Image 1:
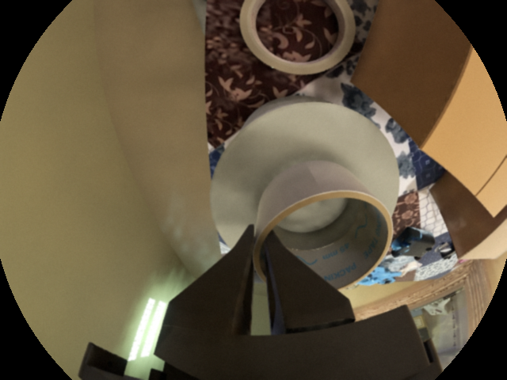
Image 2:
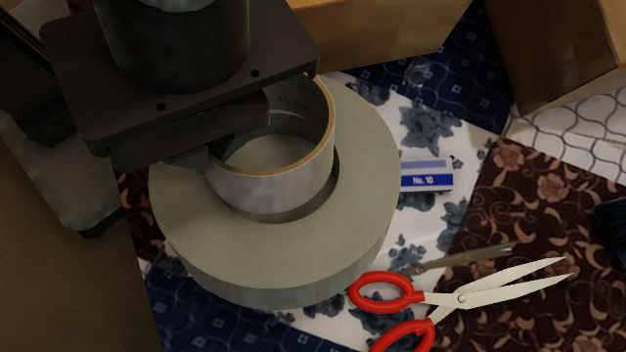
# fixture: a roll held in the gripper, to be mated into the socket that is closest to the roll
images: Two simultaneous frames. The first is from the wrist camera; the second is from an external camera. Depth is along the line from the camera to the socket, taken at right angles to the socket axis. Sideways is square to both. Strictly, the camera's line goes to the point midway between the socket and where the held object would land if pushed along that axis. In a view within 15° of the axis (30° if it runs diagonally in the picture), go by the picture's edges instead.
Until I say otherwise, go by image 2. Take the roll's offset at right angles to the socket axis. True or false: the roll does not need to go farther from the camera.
True
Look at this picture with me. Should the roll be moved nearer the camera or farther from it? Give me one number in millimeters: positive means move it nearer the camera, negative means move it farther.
+3 mm
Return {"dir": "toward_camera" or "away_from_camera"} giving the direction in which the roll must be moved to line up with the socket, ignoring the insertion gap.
{"dir": "toward_camera"}
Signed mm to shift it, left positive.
-3 mm
